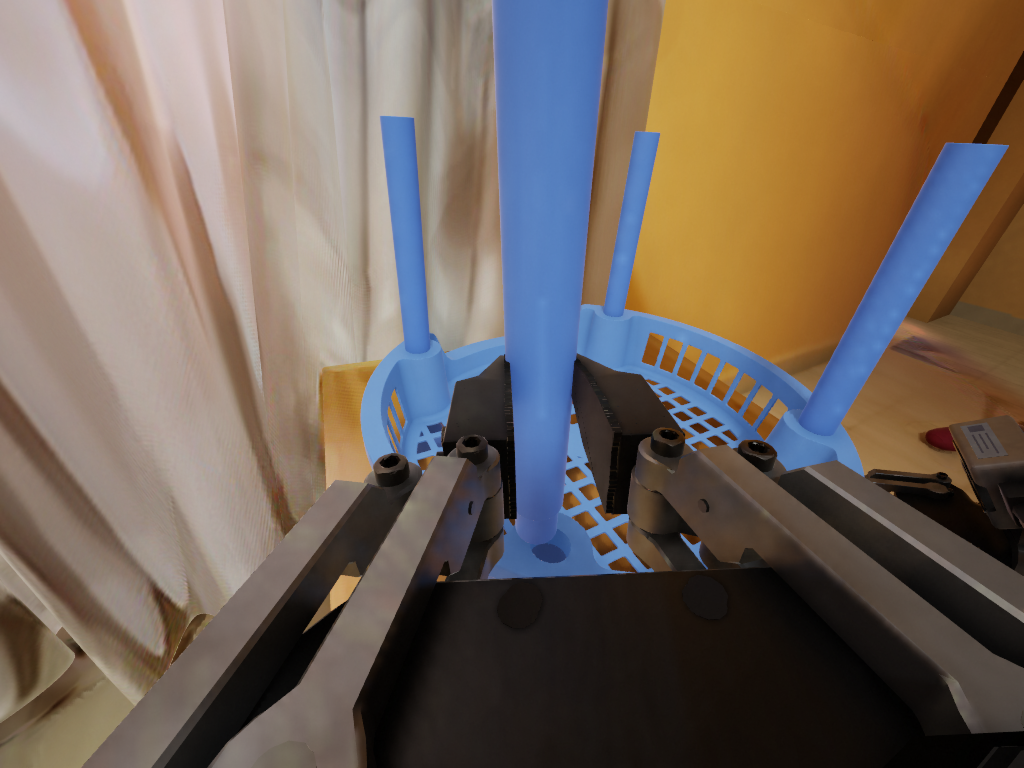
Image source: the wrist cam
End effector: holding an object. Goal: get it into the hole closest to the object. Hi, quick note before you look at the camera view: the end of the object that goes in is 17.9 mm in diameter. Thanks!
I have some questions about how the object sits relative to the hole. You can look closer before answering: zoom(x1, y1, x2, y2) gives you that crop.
zoom(440, 400, 670, 630)
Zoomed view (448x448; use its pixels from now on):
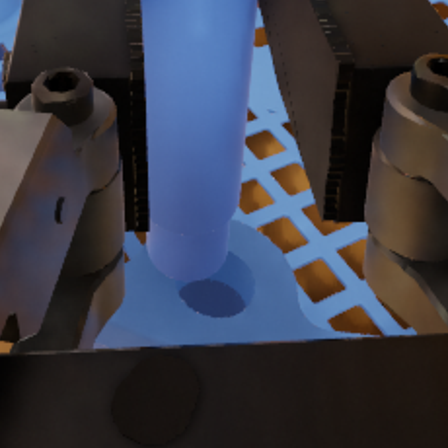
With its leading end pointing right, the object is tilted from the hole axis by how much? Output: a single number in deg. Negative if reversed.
3
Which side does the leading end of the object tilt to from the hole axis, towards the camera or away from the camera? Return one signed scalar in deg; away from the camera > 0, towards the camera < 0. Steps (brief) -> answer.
Leading end at (187, 246)
50 mm back along its center line: (191, 90)
If it were straight, that would be at (207, 73)
The difference has a component of 17.4 px towards the camera
At about 3.48 px/mm, that's 17.4 / 3.48 = 5.0 mm
Its rear end leans asin(5.0 / 50) = 6° that way, so its leading end points away from the camera
Answer: 6
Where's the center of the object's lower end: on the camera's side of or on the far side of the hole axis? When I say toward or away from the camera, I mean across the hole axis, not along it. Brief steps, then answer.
Leading end at (187, 246), hole at (214, 281)
Gap along the axis ≈ 14.7 mm
Pushed straight in, it lands at (182, 288)
Its miss has a component of 12.8 px towards the camera
Scale that way ≈ 3.69 px/mm
Offset = 12.8 / 3.69 = 3.5 mm
Answer: camera's side
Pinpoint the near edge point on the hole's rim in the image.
(210, 316)
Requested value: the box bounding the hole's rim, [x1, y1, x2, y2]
[175, 248, 254, 317]
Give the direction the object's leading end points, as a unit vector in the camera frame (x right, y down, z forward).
[0.02, 0.79, 0.61]
